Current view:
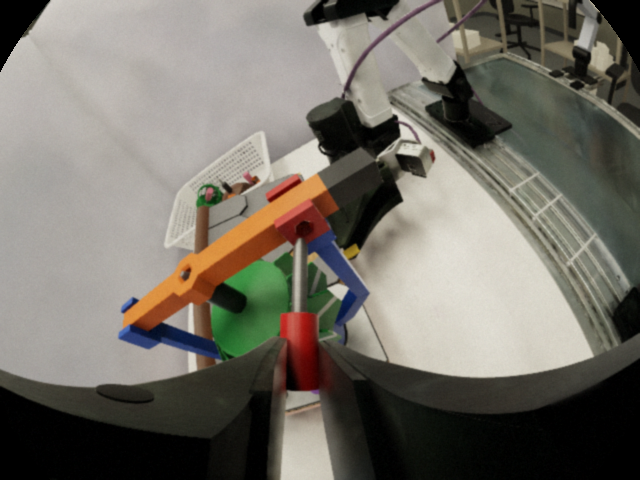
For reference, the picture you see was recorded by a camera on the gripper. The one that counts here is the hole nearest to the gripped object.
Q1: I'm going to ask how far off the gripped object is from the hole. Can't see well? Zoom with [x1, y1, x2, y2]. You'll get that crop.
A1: [240, 200, 360, 320]
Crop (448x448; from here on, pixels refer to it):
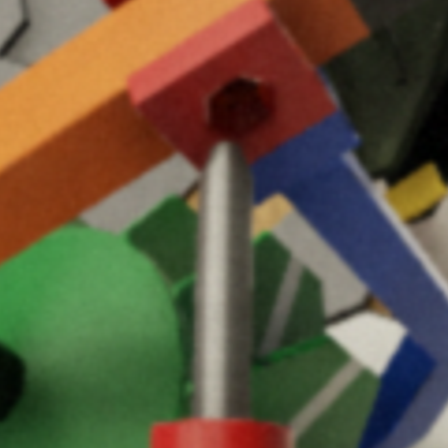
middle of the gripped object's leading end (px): x=227, y=147
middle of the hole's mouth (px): x=239, y=108
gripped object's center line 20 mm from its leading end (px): x=223, y=317
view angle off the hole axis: 46°
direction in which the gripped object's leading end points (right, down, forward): [-0.01, -0.90, 0.44]
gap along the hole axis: 3 mm
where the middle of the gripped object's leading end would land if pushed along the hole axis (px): x=220, y=131
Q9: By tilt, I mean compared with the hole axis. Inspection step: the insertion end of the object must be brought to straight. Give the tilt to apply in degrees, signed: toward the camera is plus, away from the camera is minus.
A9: -13°
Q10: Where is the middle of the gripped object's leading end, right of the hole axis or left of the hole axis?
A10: left
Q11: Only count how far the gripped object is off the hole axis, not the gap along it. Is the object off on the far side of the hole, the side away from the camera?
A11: Yes
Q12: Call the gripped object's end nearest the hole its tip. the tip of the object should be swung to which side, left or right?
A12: left
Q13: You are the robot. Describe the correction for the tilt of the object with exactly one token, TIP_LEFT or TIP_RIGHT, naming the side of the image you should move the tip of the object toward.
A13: TIP_LEFT
